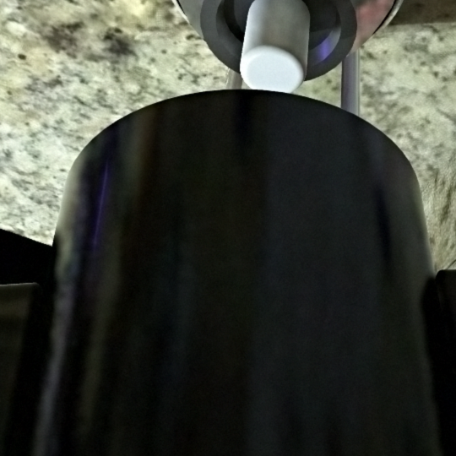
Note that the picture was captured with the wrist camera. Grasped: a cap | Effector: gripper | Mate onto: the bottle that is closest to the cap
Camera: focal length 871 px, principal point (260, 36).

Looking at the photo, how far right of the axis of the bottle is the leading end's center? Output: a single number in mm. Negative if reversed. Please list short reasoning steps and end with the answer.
Leading end at (242, 214), bottle at (272, 74)
Gap along the axis ≈ 34.5 mm
Pushed straight on, it lands at (263, 59)
Its miss has a component of 10.8 px left
Scale that way ≈ 5.65 px/mm
Offset = 10.8 / 5.65 = 1.9 mm
Answer: -1.9

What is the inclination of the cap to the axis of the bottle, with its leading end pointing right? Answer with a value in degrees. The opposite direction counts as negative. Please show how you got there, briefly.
Leading end at (242, 214)
30 mm back along its center line: (239, 418)
If it were straight, that would be at (216, 414)
The difference has a component of 23.7 px right
At about 8.4 px/mm, that's 23.7 / 8.4 = 2.8 mm
Its tail end leans asin(2.8 / 30) = 5° that way, so its leading end points left
Answer: -5

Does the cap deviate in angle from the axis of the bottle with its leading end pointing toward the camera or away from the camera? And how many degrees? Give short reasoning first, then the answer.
Leading end at (242, 214)
30 mm back along its center line: (239, 418)
If it were straight, that would be at (216, 414)
The difference has a component of 2.5 px away from the camera
At about 4.11 px/mm, that's 2.5 / 4.11 = 0.6 mm
Its tail end leans asin(0.6 / 30) = 1° that way, so its leading end points toward the camera
Answer: Toward, 1°

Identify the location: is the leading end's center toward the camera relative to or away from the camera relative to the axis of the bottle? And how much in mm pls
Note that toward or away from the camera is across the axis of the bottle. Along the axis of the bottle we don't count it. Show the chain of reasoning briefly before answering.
Leading end at (242, 214), bottle at (272, 74)
Gap along the axis ≈ 34.5 mm
Pushed straight on, it lands at (263, 59)
Its miss has a component of 13.9 px toward the camera
Scale that way ≈ 4.22 px/mm
Offset = 13.9 / 4.22 = 3.3 mm
Answer: Toward, 3.3 mm
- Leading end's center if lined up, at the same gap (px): (253, 230)
